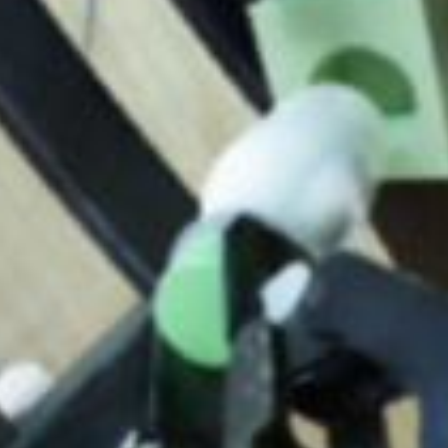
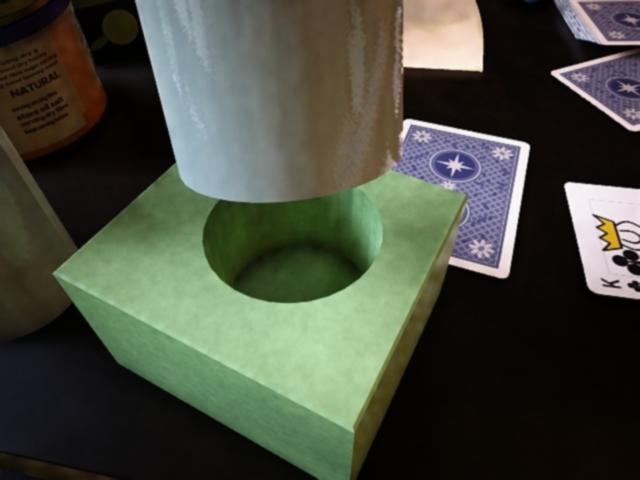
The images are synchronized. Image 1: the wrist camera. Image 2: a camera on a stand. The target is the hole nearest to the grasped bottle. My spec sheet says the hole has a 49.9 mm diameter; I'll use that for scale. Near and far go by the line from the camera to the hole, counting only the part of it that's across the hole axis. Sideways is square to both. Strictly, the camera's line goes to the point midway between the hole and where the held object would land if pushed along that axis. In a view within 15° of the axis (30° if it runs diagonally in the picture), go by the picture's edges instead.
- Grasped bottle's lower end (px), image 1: (329, 142)
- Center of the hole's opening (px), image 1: (361, 100)
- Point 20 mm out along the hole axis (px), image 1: (345, 120)
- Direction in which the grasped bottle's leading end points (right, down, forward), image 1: [0.17, -0.15, 0.97]
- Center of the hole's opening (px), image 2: (292, 227)
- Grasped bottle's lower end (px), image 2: (291, 153)
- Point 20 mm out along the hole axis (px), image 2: (287, 173)
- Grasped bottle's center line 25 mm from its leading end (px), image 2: (276, 32)
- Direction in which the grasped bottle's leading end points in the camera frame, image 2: [0.09, 0.86, 0.51]
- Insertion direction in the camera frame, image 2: [0.02, 0.65, 0.76]
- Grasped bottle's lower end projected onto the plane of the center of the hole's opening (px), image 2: (298, 244)
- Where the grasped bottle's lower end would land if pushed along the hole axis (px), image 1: (353, 111)
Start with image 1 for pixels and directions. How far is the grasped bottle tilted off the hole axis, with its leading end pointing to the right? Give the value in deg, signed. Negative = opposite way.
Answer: -1
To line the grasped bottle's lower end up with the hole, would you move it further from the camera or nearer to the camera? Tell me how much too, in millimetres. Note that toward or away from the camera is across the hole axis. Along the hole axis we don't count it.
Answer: Nearer, 6.4 mm
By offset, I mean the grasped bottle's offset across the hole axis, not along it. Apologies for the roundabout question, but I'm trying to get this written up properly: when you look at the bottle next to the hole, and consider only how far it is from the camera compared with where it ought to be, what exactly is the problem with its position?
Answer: It's too far from the camera
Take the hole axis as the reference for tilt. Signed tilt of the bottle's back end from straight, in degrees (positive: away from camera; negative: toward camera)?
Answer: -19°
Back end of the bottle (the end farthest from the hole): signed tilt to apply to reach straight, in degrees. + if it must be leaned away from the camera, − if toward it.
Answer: 19°
